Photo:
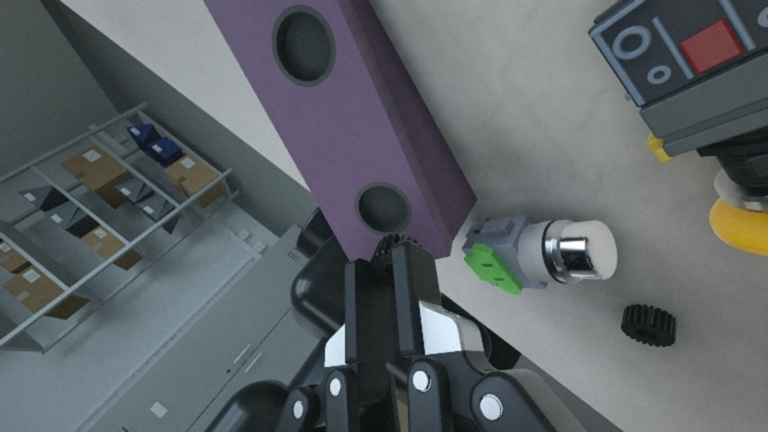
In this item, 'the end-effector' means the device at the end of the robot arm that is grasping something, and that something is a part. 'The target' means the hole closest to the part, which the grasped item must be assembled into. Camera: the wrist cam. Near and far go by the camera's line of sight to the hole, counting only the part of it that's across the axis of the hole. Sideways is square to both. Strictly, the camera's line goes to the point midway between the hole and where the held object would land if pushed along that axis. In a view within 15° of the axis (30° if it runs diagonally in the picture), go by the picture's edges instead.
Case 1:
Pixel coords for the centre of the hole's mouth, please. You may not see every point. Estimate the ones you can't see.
(382, 210)
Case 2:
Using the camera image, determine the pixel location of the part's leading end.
(401, 252)
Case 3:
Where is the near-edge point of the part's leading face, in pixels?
(411, 236)
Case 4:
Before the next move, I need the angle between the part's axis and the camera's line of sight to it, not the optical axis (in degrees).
42.9
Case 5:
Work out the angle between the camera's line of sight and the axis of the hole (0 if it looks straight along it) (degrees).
31.0
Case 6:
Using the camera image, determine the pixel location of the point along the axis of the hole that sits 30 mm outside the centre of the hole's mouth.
(360, 242)
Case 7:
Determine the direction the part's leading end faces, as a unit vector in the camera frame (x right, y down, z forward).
[0.26, -0.55, 0.79]
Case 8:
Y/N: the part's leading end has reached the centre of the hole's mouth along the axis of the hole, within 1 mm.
No
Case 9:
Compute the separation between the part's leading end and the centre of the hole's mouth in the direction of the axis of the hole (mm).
18
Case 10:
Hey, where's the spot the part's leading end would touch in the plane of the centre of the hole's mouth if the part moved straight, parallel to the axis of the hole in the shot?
(409, 232)
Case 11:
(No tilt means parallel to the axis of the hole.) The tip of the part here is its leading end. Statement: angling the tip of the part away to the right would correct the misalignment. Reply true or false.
true
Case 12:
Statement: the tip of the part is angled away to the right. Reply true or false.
false
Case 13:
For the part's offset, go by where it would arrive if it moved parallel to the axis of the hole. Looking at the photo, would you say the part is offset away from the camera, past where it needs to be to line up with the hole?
Yes
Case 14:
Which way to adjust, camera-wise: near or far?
Near.
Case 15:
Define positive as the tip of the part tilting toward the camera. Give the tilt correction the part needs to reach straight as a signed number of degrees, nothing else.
-5.9
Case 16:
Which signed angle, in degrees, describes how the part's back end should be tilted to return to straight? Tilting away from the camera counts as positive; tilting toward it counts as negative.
-5.9°
